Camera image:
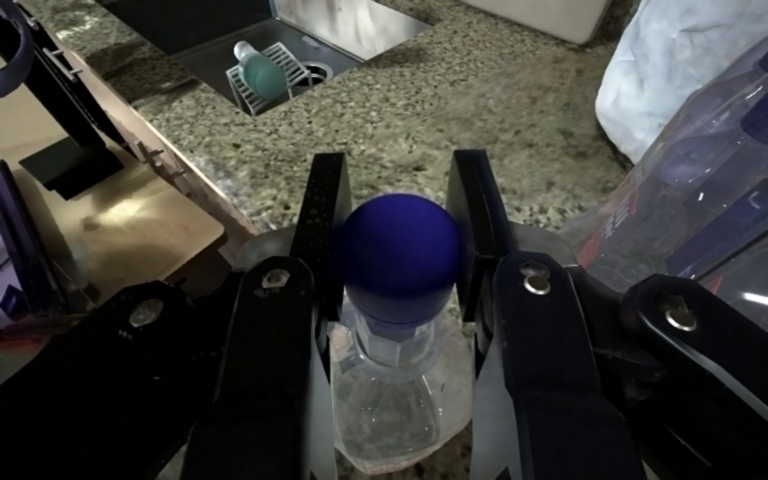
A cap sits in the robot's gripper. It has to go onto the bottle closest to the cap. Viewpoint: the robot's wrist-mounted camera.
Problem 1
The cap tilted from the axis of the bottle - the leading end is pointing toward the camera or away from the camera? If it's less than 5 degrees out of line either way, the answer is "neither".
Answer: neither
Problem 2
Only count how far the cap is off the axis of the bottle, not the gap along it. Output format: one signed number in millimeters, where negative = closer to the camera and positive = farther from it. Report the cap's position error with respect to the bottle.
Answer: 4
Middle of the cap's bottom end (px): (398, 278)
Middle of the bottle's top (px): (396, 307)
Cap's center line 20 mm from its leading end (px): (401, 235)
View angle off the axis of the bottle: 25 degrees
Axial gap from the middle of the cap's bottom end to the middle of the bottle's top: 10 mm
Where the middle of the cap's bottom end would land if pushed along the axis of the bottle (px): (397, 295)
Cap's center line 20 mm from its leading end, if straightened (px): (402, 235)
